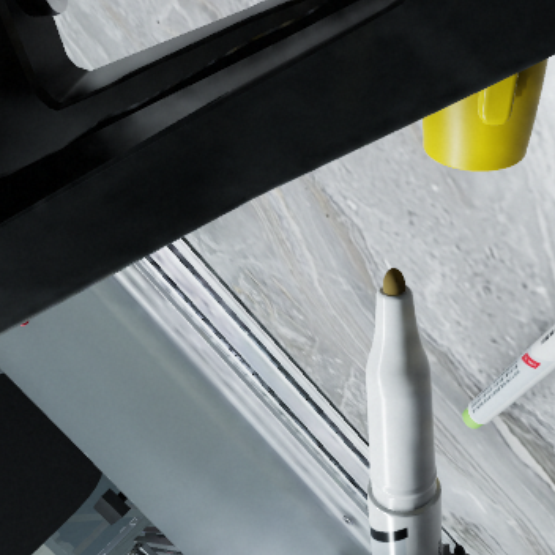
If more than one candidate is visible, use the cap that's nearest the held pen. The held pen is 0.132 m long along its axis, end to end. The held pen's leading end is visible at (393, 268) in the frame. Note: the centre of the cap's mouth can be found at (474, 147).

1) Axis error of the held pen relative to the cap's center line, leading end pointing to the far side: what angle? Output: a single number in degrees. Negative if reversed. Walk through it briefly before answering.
Leading end at (393, 268)
30 mm back along its center line: (403, 473)
If it were straight, that would be at (389, 433)
The difference has a component of 42.4 px to the near side
At about 6.17 px/mm, that's 42.4 / 6.17 = 6.9 mm
Its back end leans asin(6.9 / 30) = 13° that way, so its leading end points to the far side
=> 13

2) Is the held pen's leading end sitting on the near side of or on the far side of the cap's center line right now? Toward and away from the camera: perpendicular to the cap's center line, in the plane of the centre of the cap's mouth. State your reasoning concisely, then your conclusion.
Leading end at (393, 268), cap at (474, 147)
Gap along the axis ≈ 12.0 mm
Pushed straight in, it lands at (395, 173)
Its miss has a component of 30.3 px to the near side
Scale that way ≈ 4.63 px/mm
Offset = 30.3 / 4.63 = 6.5 mm
=> Near side

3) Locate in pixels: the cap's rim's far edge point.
(473, 127)

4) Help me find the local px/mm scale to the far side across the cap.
4.3

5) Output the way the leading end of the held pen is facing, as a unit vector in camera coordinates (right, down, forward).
[-0.06, -0.90, -0.43]

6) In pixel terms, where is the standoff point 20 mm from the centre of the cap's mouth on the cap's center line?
(458, 290)

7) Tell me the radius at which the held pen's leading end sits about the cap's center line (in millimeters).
10.2 mm
